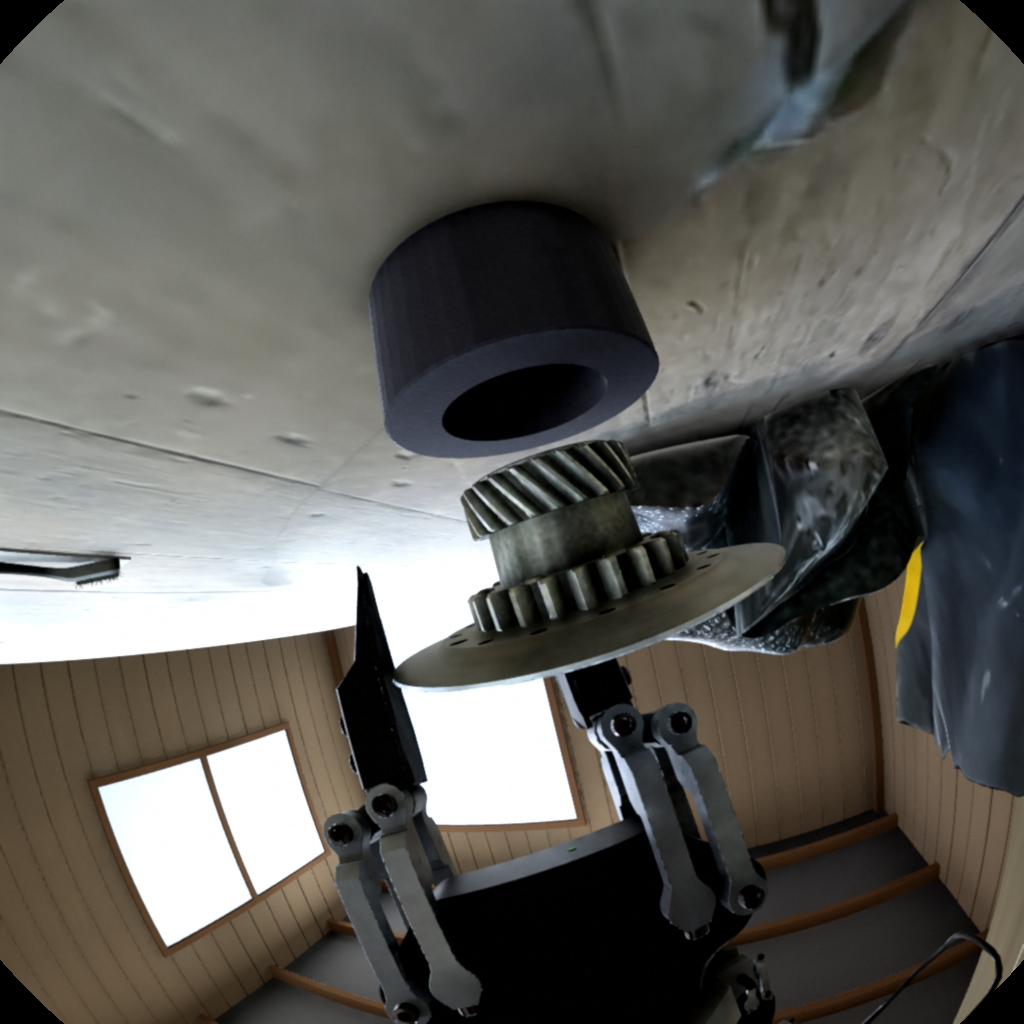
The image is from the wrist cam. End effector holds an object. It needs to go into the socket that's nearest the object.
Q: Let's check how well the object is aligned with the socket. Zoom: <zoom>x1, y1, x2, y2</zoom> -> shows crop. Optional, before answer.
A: <zoom>230, 230, 680, 680</zoom>
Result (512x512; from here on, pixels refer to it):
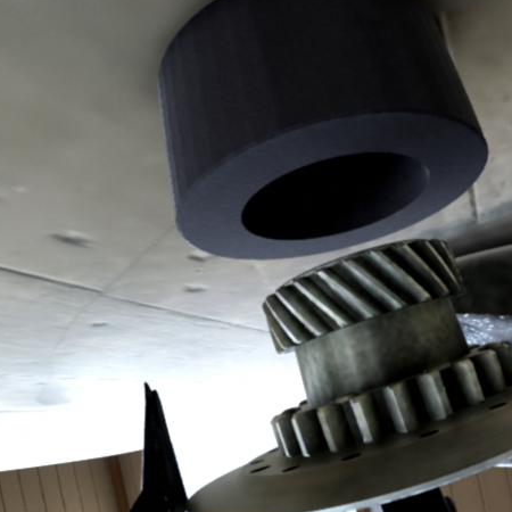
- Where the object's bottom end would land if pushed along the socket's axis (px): [336, 202]
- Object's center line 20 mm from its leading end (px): [379, 348]
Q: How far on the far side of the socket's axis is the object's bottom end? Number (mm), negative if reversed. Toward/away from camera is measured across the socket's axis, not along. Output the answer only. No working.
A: 0
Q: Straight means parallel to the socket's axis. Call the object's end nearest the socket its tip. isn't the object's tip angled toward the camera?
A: yes
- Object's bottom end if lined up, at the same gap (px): [354, 269]
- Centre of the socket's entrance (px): [336, 202]
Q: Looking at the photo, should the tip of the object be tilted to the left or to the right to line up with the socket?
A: To the right.
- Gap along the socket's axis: 18 mm
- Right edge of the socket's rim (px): [429, 179]
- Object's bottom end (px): [353, 269]
